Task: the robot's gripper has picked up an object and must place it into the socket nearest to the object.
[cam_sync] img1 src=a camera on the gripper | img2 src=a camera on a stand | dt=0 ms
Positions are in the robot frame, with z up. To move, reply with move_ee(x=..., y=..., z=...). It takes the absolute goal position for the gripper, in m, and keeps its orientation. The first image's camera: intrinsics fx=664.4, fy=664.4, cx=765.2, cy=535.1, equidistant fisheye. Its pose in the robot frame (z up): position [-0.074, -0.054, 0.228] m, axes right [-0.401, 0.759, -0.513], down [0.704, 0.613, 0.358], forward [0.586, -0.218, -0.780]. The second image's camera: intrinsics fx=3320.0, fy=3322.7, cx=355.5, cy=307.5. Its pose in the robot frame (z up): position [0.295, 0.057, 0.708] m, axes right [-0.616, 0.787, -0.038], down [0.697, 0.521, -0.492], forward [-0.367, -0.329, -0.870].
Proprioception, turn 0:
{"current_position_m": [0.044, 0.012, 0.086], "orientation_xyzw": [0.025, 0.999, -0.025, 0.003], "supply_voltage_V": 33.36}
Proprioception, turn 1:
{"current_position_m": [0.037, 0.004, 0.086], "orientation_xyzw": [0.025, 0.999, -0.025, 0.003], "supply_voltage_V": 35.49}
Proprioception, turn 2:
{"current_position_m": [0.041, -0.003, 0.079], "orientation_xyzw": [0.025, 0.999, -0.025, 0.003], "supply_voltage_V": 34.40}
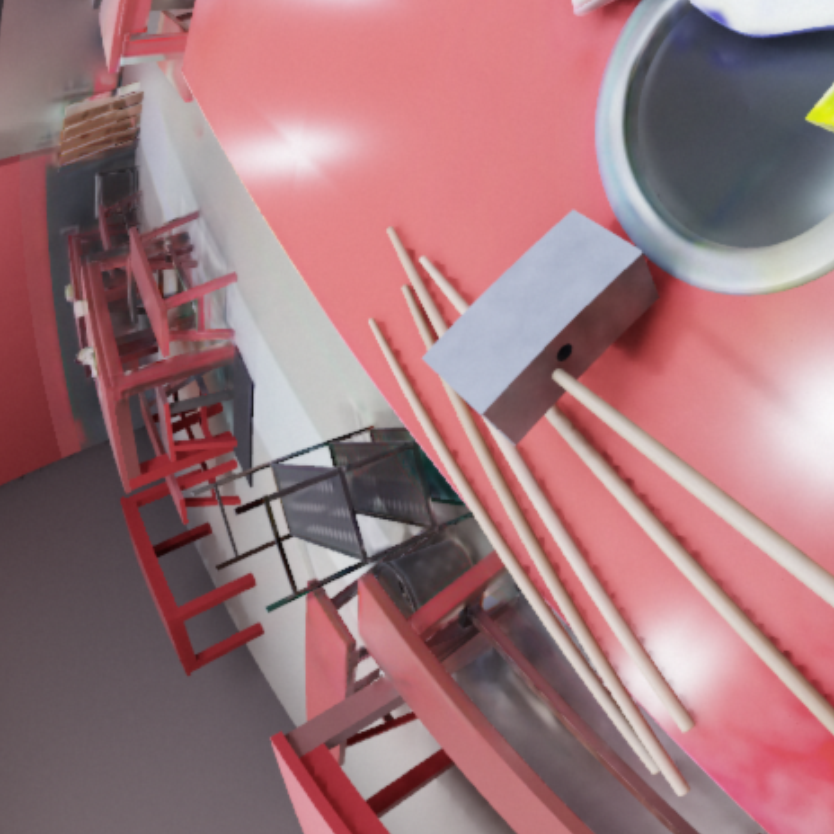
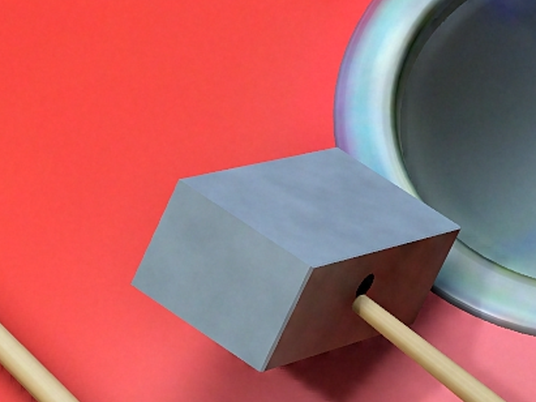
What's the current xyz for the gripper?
[0.041, -0.003, 0.079]
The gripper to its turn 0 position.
move_ee(x=0.044, y=0.012, z=0.086)
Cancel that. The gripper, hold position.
move_ee(x=0.041, y=-0.003, z=0.079)
